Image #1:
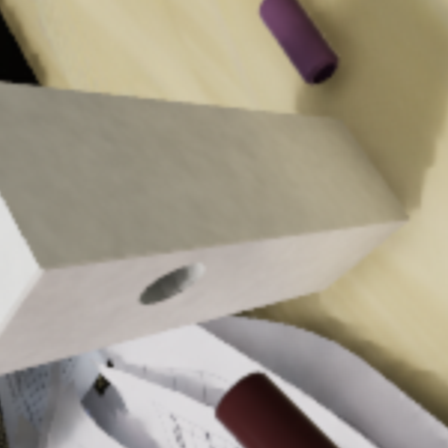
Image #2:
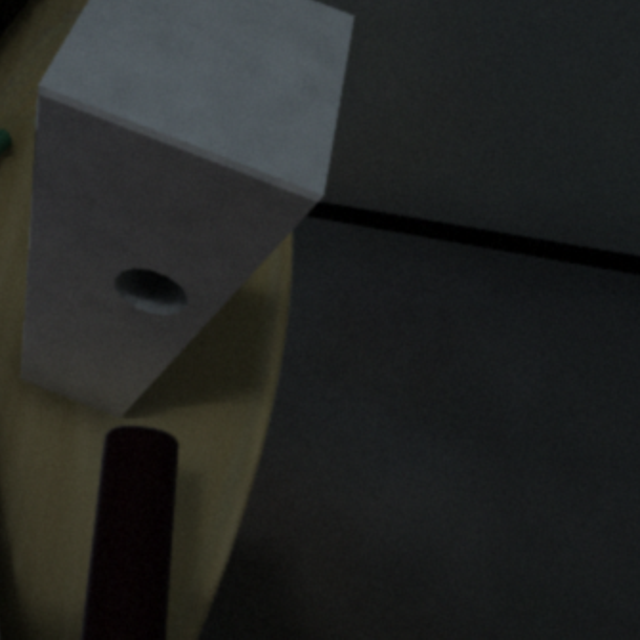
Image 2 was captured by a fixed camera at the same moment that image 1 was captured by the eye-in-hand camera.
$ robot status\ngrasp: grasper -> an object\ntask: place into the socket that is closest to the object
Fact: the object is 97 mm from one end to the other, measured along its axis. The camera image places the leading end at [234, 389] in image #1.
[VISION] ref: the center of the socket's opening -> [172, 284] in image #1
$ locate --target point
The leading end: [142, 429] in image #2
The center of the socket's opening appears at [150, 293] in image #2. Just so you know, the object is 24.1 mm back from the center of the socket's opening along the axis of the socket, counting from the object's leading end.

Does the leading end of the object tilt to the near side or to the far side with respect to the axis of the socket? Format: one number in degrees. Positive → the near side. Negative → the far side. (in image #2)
7.5
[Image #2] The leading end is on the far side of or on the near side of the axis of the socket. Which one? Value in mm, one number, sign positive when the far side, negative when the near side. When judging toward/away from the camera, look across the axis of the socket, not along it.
-4.4
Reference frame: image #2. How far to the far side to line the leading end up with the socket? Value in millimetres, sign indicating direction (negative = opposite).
4.4
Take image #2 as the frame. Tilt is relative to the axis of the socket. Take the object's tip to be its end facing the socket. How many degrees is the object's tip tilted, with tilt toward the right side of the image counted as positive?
-12.1°
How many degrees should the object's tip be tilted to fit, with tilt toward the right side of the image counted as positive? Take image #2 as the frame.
12.1°
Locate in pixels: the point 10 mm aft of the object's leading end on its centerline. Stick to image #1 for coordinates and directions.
[275, 431]
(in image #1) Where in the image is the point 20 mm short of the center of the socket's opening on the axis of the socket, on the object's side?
[225, 374]
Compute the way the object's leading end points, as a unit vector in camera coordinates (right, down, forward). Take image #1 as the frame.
[-0.68, -0.68, 0.27]
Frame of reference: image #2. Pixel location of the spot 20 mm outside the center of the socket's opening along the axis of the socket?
[114, 399]
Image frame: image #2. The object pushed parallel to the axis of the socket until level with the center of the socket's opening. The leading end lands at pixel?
[185, 290]
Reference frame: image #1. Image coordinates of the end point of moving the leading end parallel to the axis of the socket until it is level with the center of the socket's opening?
[166, 273]
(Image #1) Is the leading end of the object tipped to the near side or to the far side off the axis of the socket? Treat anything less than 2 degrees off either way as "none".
Far side
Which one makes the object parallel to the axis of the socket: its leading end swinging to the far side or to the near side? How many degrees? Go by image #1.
4.6 degrees to the near side
